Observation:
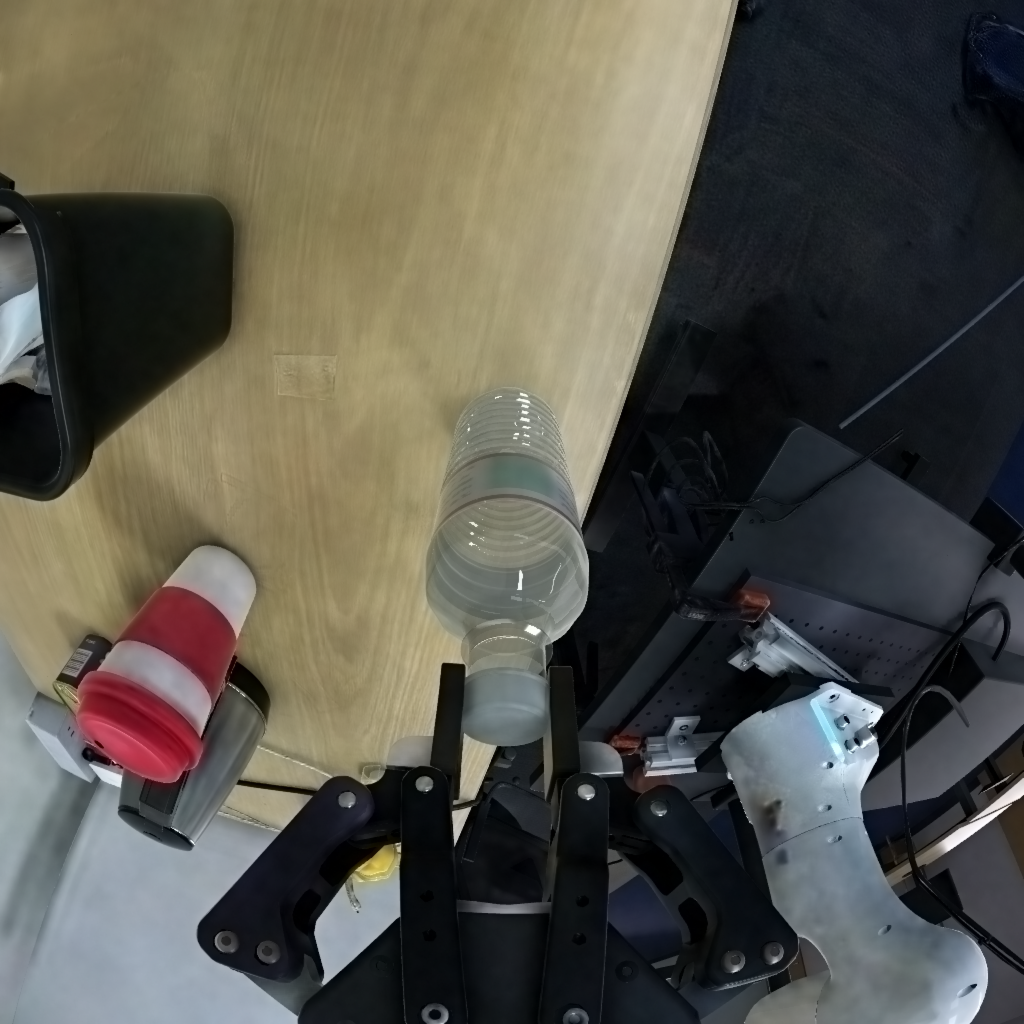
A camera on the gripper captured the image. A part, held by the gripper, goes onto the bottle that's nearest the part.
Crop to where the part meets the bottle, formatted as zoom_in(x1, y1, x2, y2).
zoom_in(430, 580, 580, 730)
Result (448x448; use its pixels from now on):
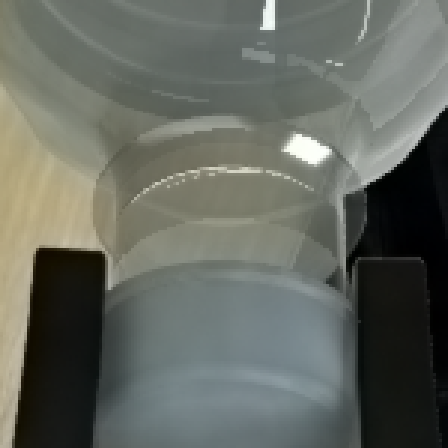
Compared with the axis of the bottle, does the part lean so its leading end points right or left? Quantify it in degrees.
right, 0.9 deg
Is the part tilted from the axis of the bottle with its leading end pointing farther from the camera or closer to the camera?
closer
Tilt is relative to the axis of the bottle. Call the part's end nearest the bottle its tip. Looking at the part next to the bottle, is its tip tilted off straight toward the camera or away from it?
Its tip is tilted off toward the camera.
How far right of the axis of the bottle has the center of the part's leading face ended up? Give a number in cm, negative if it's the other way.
-0.04
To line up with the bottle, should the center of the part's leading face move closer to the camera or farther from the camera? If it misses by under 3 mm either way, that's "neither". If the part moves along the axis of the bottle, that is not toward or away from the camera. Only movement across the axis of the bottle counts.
neither
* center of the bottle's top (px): x=229, y=243
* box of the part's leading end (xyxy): [83, 258, 368, 407]
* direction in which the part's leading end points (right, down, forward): [0.01, -0.61, 0.79]
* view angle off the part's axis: 57.9 deg
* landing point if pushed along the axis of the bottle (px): x=226, y=241
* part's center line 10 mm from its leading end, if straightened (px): x=225, y=418
